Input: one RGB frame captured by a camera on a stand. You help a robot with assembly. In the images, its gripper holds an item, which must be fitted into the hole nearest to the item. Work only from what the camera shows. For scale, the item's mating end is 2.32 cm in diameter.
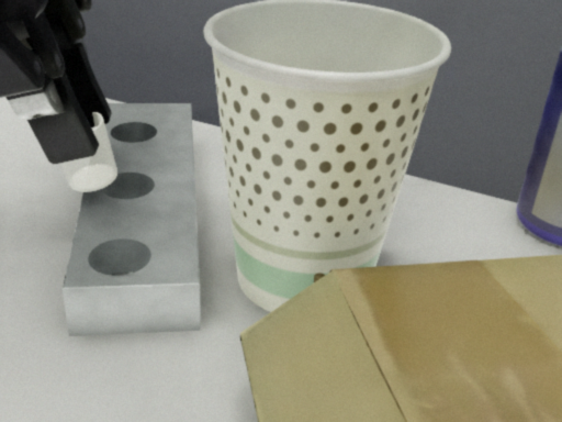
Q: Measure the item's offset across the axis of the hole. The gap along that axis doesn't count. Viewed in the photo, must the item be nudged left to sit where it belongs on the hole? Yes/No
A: No
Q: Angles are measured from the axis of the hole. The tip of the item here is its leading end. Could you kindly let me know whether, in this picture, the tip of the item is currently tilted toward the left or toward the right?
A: The tip is tilted toward the right.
